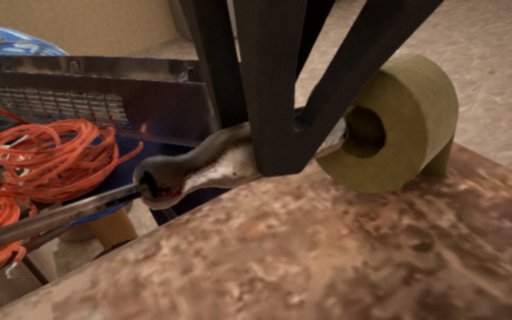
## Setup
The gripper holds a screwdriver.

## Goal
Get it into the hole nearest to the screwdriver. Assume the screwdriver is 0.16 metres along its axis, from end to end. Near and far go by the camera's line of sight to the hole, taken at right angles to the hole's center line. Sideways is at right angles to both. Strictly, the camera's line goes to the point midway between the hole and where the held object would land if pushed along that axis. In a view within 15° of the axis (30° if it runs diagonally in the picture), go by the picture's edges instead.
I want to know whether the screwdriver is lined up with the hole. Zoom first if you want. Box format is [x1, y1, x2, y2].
[150, 0, 410, 260]
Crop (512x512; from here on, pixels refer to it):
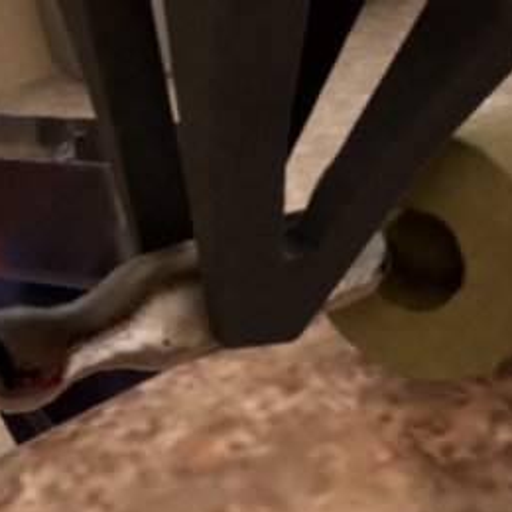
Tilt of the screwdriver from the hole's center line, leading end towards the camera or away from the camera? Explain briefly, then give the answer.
If it were straight, the screwdriver would be seen about 35° from end-on
It's seen about 47° from end-on
Its tail end leans 47 - 35 = 12° away from the camera, so its leading end points towards the camera
Answer: towards
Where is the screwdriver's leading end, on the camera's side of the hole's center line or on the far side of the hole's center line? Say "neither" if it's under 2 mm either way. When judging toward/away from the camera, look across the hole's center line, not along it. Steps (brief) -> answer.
Leading end at [363, 244], hole at [410, 261]
Gap along the axis ≈ 4.7 mm
Pushed straight in, it lands at [376, 236]
Its miss has a component of 16.0 px away from the camera
Scale that way ≈ 4.84 px/mm
Offset = 16.0 / 4.84 = 3.3 mm
Answer: far side
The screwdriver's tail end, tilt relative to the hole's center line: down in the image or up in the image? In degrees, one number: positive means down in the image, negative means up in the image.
-8
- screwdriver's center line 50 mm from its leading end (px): [112, 329]
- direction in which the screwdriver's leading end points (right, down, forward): [0.82, -0.29, 0.49]
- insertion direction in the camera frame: [0.66, -0.34, 0.67]
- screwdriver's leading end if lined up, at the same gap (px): [397, 269]
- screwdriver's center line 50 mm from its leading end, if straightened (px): [165, 350]
